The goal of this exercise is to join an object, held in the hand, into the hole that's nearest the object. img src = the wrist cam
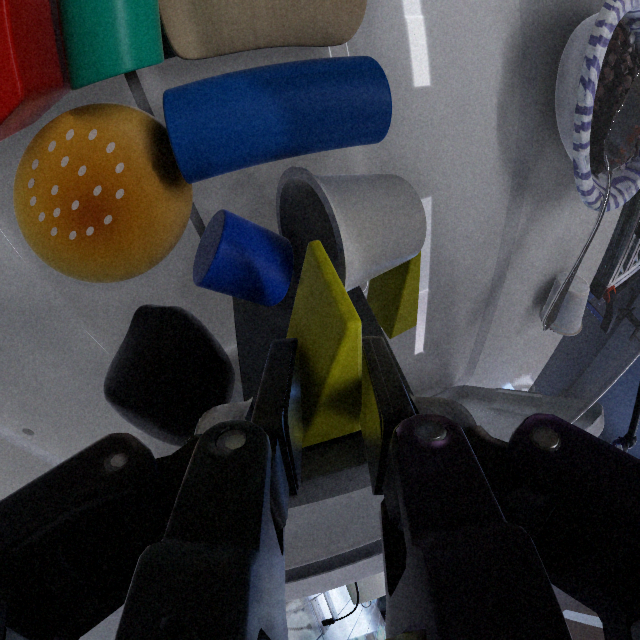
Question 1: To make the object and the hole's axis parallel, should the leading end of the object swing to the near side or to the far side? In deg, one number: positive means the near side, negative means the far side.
-1.8
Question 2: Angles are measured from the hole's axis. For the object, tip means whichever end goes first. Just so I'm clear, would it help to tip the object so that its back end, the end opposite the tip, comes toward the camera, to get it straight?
Yes
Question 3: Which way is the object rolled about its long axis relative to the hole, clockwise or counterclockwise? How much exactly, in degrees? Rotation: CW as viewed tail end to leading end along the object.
1.0 degrees counterclockwise
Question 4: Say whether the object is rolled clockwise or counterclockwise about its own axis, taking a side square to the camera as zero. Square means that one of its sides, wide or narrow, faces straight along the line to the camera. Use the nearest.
Counterclockwise
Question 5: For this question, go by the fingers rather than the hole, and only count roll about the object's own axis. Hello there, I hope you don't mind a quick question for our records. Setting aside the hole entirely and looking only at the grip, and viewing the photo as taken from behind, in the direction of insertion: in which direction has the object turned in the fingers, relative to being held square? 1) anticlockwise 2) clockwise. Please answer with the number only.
1
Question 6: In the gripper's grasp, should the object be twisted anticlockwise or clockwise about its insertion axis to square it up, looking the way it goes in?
Clockwise
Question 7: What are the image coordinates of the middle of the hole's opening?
[325, 399]
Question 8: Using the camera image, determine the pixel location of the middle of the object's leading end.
[317, 398]
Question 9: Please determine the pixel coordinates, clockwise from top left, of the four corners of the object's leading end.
[278, 370], [333, 354], [362, 430], [298, 449]
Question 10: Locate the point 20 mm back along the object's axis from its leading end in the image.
[307, 362]
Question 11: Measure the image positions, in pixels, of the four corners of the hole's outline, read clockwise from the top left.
[284, 369], [343, 352], [373, 432], [304, 452]
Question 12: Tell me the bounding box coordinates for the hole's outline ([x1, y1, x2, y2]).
[284, 352, 373, 452]
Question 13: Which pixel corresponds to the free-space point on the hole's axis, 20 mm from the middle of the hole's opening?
[317, 365]
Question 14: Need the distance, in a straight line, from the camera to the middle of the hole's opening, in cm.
10.5 cm
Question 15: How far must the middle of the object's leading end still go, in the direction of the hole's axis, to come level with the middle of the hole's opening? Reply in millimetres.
1.5 mm
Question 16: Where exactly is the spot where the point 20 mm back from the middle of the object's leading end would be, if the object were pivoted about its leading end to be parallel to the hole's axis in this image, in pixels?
[307, 364]
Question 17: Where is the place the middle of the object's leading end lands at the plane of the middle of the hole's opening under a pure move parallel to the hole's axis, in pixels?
[318, 400]
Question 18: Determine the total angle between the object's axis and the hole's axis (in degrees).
1.9
